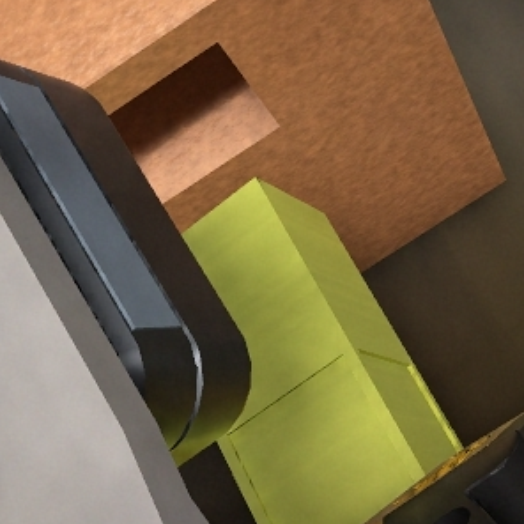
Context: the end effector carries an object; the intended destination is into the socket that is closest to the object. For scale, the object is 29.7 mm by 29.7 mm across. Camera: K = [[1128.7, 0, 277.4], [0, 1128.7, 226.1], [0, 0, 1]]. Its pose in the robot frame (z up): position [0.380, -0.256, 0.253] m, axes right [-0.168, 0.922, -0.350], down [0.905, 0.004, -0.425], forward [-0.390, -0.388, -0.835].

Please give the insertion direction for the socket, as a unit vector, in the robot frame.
[-0.80, -0.59, 0.00]
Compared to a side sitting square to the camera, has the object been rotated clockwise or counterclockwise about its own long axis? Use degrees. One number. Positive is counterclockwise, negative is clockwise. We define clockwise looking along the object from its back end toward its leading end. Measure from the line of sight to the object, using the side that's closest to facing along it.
19
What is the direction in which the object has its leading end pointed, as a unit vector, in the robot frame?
[-0.80, -0.58, 0.13]
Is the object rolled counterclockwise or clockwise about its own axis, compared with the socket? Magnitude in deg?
11° counterclockwise
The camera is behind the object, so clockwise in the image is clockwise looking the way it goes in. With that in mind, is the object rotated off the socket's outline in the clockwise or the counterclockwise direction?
It's rotated off in the counterclockwise direction.
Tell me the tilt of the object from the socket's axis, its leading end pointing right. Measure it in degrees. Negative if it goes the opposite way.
0
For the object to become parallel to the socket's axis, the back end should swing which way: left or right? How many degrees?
0°
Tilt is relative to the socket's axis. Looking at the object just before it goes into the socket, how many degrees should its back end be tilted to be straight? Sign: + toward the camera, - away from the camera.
+8°
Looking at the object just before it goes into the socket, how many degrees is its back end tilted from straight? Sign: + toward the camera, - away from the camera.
-8°
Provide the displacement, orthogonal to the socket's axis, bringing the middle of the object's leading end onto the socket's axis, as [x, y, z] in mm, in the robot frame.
[-2.0, 2.8, 12.9]
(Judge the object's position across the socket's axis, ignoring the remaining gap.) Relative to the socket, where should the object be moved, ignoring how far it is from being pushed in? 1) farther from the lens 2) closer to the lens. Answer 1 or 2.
2
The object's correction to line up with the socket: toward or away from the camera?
Toward
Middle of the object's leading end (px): (232, 240)
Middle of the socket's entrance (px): (183, 131)
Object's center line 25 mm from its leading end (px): (290, 347)
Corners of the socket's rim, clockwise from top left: (76, 136), (217, 41), (280, 126), (153, 209)
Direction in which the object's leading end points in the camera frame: [-0.45, -0.79, 0.43]
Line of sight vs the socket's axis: 51°
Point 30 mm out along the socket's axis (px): (244, 245)
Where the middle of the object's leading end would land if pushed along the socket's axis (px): (196, 171)
